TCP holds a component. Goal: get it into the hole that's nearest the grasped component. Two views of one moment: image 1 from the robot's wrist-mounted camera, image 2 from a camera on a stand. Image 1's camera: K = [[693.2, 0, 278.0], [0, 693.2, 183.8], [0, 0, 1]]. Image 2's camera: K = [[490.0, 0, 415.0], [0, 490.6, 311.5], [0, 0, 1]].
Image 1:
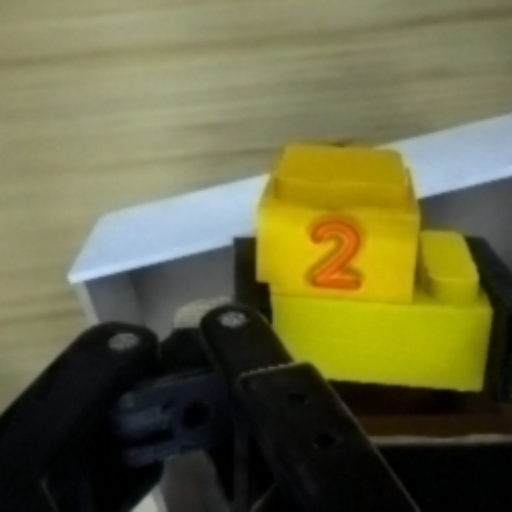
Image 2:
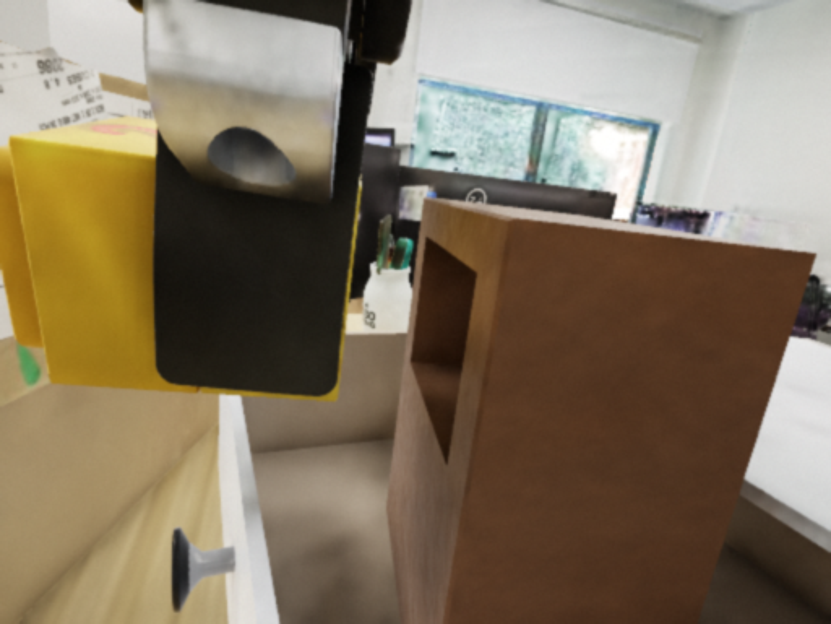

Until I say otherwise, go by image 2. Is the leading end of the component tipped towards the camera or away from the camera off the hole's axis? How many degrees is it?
away, 0.2°
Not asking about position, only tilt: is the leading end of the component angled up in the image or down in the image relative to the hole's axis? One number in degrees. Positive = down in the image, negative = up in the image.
0.9
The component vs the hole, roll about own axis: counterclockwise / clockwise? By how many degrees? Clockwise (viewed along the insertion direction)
clockwise, 9.9°
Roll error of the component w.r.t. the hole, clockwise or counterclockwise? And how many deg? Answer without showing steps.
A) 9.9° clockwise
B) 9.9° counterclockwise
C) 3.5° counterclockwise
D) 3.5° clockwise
A
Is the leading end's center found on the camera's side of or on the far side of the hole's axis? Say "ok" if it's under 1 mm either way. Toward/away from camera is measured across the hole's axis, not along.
camera's side
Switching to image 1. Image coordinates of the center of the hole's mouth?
[388, 375]
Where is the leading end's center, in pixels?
[365, 343]
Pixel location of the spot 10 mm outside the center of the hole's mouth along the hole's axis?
[391, 341]
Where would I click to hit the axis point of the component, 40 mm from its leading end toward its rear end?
[378, 178]
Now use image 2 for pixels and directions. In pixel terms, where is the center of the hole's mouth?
[434, 329]
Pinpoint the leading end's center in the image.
[349, 249]
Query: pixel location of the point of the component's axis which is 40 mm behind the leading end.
[103, 221]
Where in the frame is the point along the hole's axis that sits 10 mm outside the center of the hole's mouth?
[387, 326]
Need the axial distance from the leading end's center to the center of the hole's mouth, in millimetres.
19.4 mm
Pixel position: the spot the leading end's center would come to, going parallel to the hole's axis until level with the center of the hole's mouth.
[456, 260]
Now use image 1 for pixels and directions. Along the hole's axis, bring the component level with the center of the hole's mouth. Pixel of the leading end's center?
[360, 415]
